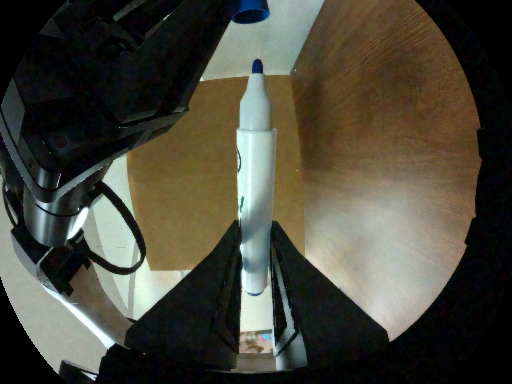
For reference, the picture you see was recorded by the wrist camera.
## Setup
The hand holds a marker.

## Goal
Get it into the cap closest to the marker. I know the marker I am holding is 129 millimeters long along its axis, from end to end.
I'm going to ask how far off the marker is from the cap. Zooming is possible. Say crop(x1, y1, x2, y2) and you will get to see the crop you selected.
crop(130, 0, 310, 180)
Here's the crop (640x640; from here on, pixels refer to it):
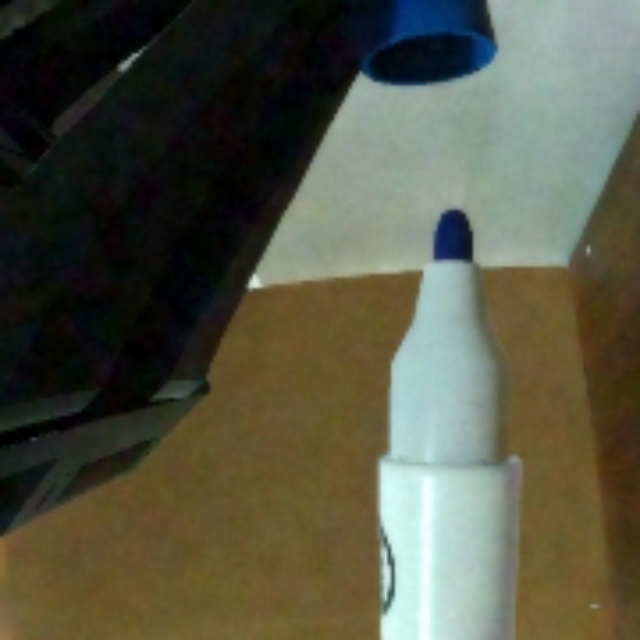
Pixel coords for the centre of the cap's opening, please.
(429, 59)
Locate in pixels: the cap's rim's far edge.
(433, 81)
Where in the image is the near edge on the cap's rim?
(424, 34)
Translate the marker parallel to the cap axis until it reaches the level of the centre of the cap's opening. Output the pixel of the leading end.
(424, 46)
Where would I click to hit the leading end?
(453, 208)
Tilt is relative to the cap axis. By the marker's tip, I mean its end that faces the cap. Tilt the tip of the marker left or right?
Left
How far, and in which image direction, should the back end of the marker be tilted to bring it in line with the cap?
9° to the right
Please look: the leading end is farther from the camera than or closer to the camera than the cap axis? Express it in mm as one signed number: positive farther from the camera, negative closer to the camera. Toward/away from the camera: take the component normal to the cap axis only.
-3.7
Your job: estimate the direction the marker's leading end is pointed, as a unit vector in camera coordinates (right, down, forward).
[0.01, -0.89, -0.45]
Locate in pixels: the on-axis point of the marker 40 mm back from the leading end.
(448, 565)
